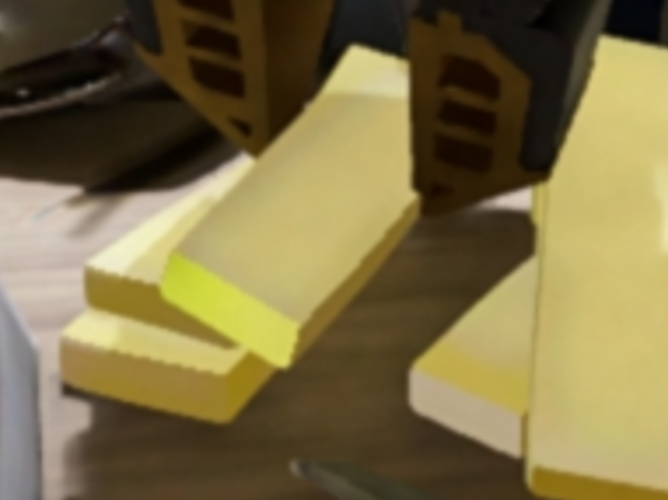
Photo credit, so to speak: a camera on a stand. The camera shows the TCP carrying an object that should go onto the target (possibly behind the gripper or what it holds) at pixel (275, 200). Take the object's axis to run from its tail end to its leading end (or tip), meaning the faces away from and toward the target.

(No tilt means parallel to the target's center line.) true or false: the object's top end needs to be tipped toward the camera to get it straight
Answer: false
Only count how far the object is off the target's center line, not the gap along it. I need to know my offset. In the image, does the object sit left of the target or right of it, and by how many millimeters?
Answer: Right of it, 10.7 mm
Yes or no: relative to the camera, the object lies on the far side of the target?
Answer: No
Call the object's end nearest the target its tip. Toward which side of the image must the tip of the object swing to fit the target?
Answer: Right
